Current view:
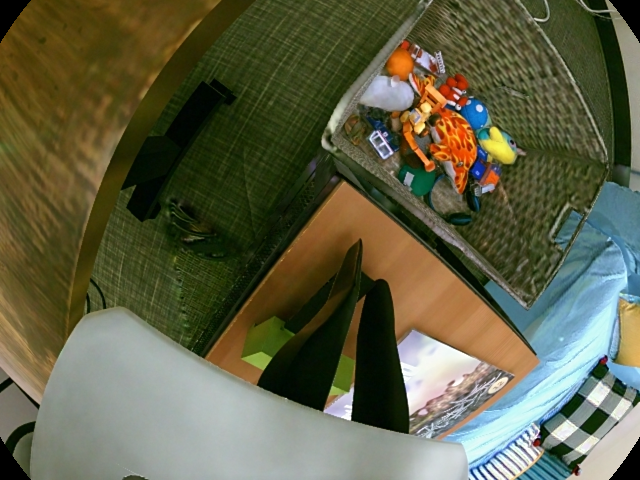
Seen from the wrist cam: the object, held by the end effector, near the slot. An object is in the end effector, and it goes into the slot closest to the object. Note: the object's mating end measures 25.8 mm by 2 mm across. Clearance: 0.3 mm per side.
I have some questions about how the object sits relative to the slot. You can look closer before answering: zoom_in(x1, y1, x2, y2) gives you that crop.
zoom_in(250, 260, 400, 410)
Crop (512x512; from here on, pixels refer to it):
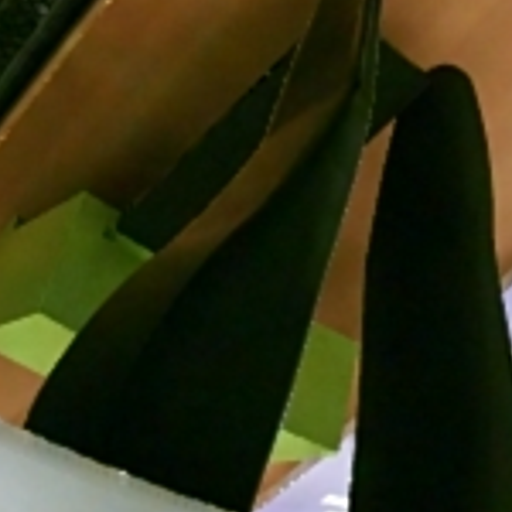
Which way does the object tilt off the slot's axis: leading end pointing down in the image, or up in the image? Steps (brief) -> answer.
Leading end at (160, 255)
50 mm back along its center line: (324, 103)
If it were straight, that would be at (320, 187)
The difference has a component of 79.4 px up in the image
At about 5.49 px/mm, that's 79.4 / 5.49 = 14.5 mm
Its tail end leans asin(14.5 / 50) = 17° that way, so its leading end points down in the image
=> Down
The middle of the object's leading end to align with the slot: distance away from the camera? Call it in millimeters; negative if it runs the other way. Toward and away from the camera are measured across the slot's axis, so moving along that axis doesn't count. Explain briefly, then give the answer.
Leading end at (160, 255), slot at (154, 260)
Gap along the axis ≈ 2.0 mm
Pushed straight in, it lands at (155, 257)
Its miss has a component of 1.5 px away from the camera
Scale that way ≈ 3.8 px/mm
Offset = 1.5 / 3.8 = 0.4 mm
=> -0.4
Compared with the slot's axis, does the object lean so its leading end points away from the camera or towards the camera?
Towards
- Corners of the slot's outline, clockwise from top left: (105, 225), (204, 281), (201, 292), (101, 236)
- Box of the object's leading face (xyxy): [111, 223, 206, 285]
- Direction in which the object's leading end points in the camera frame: [-0.66, 0.71, 0.25]
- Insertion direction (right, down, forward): [-0.61, 0.49, 0.62]
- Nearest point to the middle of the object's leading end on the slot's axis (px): (159, 258)
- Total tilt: 26°
